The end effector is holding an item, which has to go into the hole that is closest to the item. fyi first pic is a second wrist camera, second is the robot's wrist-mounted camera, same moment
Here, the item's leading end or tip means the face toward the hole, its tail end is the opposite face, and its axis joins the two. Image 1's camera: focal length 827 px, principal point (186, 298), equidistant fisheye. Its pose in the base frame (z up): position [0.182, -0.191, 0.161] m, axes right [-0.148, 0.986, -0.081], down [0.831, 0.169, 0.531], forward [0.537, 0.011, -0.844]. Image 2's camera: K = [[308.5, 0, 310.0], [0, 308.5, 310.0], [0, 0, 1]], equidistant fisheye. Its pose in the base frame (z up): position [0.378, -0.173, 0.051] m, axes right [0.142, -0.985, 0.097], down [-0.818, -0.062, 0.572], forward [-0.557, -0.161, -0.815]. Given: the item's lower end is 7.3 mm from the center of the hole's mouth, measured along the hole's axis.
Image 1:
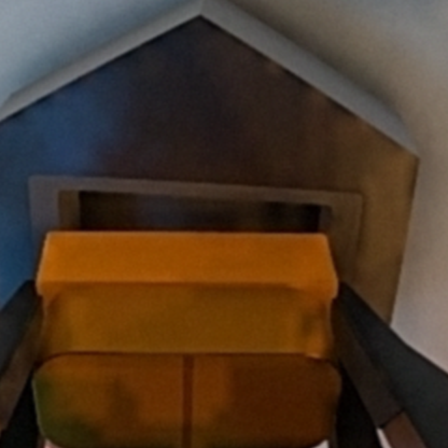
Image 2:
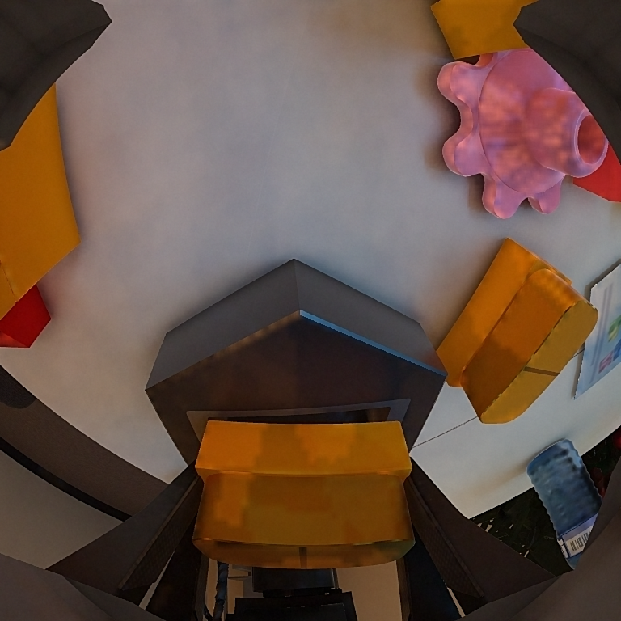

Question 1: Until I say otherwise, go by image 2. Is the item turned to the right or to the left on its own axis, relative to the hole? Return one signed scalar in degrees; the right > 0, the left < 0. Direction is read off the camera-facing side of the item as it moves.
0
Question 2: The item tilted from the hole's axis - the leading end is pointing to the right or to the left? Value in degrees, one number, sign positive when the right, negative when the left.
5
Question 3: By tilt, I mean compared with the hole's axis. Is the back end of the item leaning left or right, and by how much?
Left, 5°
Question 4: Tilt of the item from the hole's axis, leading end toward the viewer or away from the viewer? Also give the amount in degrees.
away, 5 degrees
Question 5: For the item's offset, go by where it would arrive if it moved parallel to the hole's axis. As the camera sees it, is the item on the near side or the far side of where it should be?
the near side
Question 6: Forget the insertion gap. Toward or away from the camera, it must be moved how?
Away from the camera
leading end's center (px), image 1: (185, 287)
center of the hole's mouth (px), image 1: (191, 257)
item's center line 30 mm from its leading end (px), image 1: (187, 375)
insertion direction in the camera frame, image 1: [0.08, -0.53, 0.84]
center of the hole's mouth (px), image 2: (300, 438)
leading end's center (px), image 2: (304, 450)
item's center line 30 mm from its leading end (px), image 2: (303, 530)
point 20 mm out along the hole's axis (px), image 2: (305, 487)
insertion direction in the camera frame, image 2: [-0.10, -0.57, 0.81]
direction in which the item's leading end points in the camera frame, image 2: [-0.01, -0.50, 0.87]
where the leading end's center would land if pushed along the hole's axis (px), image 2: (302, 433)
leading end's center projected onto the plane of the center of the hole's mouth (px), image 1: (188, 271)
